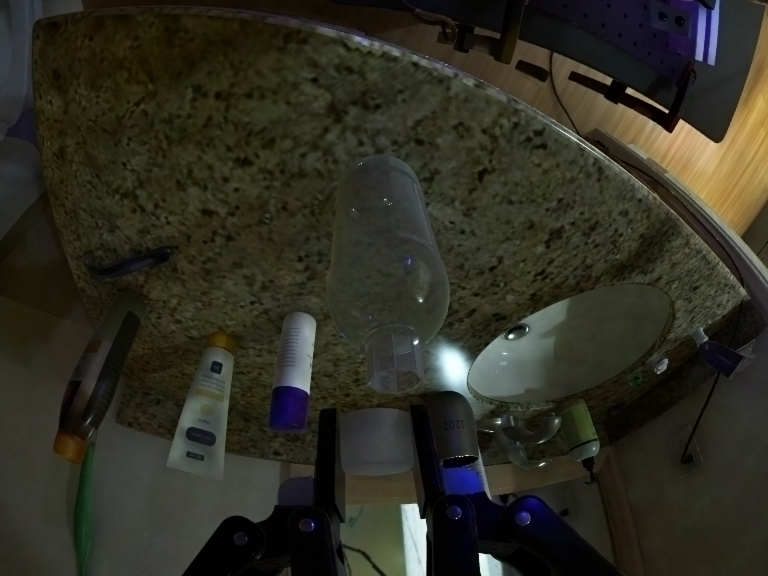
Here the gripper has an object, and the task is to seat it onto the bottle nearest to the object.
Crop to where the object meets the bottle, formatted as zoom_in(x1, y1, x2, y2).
zoom_in(270, 310, 470, 510)
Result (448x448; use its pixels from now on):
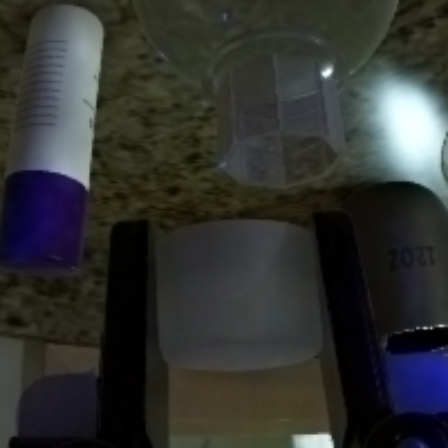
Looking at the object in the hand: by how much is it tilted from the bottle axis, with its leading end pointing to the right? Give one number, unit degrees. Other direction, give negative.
0.3
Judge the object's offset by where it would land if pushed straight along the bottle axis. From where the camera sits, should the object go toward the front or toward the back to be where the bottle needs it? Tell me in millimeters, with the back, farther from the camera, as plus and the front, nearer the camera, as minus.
-1.9 mm
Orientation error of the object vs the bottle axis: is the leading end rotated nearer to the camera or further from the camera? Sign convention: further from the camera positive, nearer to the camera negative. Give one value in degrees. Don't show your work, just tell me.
-1.7
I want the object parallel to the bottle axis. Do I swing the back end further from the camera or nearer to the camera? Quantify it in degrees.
nearer, 1.7 degrees
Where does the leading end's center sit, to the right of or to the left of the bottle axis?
left
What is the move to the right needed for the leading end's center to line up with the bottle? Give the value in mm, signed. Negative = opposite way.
9.3
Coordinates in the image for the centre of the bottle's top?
[283, 161]
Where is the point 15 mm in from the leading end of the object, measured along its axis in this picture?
[240, 333]
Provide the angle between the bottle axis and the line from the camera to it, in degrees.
61.9 degrees
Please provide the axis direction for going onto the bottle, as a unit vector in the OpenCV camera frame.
[-0.06, -0.71, 0.70]
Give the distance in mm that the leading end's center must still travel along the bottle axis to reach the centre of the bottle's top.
15.4 mm
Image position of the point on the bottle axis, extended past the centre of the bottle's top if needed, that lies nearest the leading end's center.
[290, 240]
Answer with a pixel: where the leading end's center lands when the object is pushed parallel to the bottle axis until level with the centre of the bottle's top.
[231, 169]
